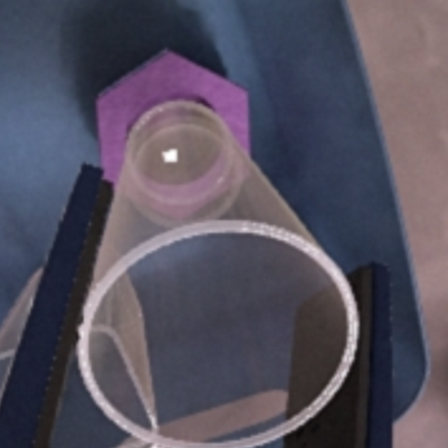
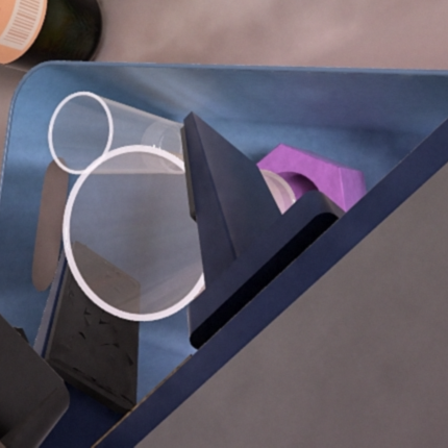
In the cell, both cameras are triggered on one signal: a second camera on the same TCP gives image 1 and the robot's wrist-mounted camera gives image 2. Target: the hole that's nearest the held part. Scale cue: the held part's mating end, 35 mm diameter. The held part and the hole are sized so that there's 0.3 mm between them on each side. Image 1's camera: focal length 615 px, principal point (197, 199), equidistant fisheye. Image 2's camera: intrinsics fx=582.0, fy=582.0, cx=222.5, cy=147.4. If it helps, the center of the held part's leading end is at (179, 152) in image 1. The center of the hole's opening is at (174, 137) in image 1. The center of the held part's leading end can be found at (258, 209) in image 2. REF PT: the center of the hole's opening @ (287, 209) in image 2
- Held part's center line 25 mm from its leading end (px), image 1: (185, 180)
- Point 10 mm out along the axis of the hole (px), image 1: (176, 142)
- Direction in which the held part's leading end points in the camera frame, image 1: [-0.09, -0.37, 0.92]
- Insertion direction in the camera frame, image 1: [-0.09, -0.25, 0.96]
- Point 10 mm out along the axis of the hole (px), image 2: (279, 209)
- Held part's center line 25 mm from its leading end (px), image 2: (239, 212)
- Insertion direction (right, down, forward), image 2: [0.47, 0.09, 0.88]
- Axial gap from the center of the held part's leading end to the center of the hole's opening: 32.4 mm
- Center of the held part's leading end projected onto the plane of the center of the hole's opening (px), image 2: (287, 208)
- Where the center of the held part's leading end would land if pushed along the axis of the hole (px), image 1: (174, 137)
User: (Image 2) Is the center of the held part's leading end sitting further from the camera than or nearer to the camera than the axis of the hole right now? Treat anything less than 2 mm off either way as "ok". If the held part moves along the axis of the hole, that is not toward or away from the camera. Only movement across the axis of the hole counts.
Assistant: ok
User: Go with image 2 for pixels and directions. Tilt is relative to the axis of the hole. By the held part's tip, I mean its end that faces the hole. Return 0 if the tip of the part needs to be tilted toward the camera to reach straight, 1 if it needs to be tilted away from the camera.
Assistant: 0
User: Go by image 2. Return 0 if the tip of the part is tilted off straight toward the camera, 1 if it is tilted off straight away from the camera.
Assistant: 1
